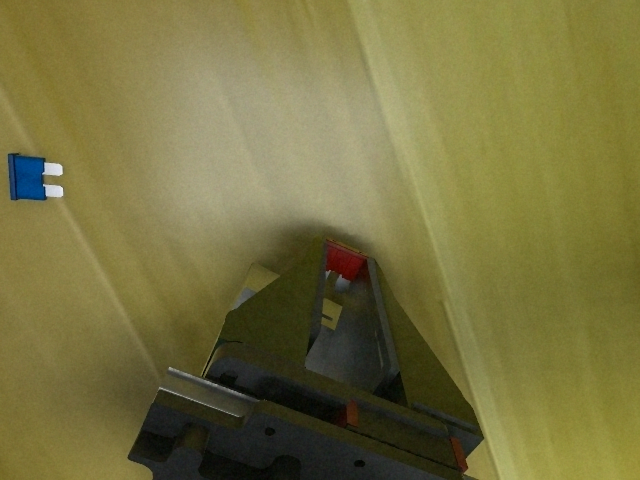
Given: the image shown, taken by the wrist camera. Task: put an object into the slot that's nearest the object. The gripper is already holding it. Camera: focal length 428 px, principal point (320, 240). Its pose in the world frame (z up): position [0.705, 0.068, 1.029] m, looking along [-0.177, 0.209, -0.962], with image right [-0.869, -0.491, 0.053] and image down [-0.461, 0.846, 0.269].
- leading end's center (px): (327, 288)
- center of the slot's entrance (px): (314, 310)
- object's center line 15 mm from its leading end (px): (343, 256)
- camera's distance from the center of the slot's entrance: 18.4 cm
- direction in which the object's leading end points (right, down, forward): [-0.41, 0.89, 0.22]
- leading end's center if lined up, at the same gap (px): (328, 287)
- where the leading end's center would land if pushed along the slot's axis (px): (313, 312)
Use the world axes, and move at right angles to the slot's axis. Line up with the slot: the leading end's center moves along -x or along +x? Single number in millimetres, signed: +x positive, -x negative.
-0.5
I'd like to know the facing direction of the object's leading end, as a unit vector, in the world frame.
[-0.09, 1.00, 0.00]
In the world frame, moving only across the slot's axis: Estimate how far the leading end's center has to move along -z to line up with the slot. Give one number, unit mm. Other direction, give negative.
1.6
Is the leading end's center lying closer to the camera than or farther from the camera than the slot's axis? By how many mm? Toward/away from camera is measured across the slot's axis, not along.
closer, 1.7 mm
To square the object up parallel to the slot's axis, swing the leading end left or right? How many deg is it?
left, 5 degrees
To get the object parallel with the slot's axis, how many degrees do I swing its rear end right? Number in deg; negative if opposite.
5
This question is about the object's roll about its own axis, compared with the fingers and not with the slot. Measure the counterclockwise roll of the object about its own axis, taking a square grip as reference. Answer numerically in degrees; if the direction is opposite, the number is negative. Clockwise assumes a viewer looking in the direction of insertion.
-3
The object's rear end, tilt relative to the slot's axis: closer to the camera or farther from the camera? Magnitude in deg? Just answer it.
closer, 1 degree
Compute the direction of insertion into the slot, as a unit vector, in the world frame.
[0.00, 1.00, 0.00]
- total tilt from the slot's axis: 5 degrees
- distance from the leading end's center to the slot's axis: 1.7 mm
